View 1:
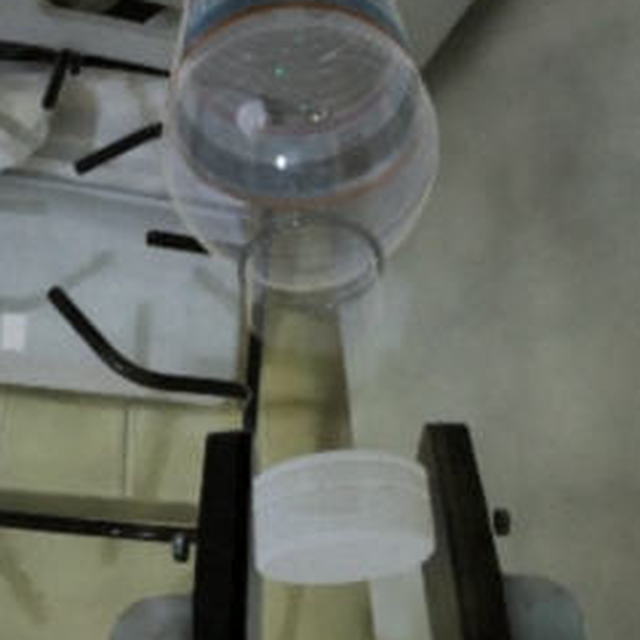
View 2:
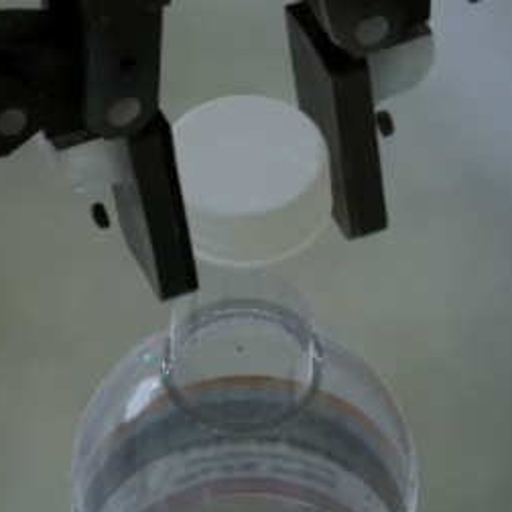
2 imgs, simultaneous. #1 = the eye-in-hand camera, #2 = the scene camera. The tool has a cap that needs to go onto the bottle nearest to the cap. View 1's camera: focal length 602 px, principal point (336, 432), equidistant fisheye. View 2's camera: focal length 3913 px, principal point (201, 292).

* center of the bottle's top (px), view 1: (311, 271)
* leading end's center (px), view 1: (337, 488)
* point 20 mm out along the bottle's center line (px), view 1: (319, 360)
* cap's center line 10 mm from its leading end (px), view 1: (343, 549)
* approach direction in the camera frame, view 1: [-0.09, -0.91, 0.40]
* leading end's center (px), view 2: (245, 204)
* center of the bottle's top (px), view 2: (242, 360)
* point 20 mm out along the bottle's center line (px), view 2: (241, 291)
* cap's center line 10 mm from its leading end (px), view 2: (244, 163)
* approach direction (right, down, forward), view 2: [0.01, 0.60, 0.80]
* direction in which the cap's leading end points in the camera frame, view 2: [0.03, 0.65, 0.76]
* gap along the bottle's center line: 43.4 mm
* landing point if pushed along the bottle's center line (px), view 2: (246, 358)
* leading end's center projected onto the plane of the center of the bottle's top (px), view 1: (315, 270)
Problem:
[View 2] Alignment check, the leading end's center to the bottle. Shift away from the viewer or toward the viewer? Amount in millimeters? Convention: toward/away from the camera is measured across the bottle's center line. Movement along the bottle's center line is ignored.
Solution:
0.3 mm toward
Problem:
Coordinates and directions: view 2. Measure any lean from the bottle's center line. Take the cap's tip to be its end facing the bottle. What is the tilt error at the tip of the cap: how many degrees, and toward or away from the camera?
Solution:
3° toward the camera
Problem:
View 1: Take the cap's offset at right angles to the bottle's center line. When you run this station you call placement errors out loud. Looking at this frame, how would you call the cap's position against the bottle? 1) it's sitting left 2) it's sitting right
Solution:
2
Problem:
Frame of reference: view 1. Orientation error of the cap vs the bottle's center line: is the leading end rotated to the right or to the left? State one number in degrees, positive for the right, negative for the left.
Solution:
0
